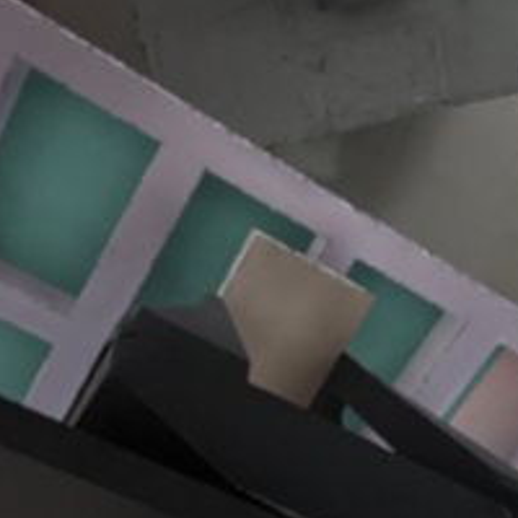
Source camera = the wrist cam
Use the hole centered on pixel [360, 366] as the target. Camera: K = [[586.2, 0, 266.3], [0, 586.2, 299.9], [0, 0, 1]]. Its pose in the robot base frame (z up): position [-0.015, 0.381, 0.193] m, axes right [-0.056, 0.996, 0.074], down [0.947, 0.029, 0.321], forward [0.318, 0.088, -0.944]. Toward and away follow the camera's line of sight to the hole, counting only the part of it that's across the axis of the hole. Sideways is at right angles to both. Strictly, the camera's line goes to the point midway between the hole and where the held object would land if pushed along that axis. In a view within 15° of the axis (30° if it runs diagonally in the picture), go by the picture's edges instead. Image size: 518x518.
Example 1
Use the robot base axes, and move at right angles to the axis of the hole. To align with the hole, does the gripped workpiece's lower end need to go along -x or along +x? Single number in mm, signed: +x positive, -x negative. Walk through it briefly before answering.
Move right ≈ 23.6 mm, along [-0.40, 0.92, 0.00]
Move farther from the camera ≈ 22.0 mm, along [0.92, 0.40, 0.00]
x: 23.6 × -0.4 + 22.0 × 0.92 = 10.8 mm
=> 10.8
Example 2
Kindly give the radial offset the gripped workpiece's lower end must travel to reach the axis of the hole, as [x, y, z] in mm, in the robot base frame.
[10.8, 30.4, 0.0]
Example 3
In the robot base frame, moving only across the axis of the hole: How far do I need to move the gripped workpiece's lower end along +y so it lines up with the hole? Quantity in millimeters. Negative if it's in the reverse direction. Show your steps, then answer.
Move right ≈ 23.6 mm, along [-0.40, 0.92, 0.00]
Move farther from the camera ≈ 22.0 mm, along [0.92, 0.40, 0.00]
y: 23.6 × 0.92 + 22.0 × 0.4 = 30.5 mm
=> 30.5
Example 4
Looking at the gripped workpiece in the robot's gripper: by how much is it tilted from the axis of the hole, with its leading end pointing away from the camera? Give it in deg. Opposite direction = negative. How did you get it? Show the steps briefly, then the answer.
If it were straight, the gripped workpiece would be seen about 23° from end-on
It's seen about 19° from end-on
Its back end leans 23 - 19 = 4° closer to the camera, so its leading end points farther from the camera
=> 4
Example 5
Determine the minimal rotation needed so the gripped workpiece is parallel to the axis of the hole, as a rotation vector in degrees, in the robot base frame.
[3, 5, 0]
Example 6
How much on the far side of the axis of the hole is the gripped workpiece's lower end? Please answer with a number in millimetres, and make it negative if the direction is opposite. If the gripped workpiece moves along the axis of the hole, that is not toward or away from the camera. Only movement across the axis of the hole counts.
-22.0
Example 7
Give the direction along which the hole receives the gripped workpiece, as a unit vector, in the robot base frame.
[0.00, 0.00, -1.00]
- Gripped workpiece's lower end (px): [265, 338]
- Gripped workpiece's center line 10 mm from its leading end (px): [270, 349]
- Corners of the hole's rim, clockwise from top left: [356, 257], [466, 322], [363, 463], [256, 409]
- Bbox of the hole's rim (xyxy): [256, 257, 466, 463]
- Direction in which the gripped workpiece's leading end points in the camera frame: [-0.14, -0.24, 0.96]
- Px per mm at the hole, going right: 3.3
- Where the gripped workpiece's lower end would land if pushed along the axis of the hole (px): [264, 331]
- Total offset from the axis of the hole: 32.3 mm
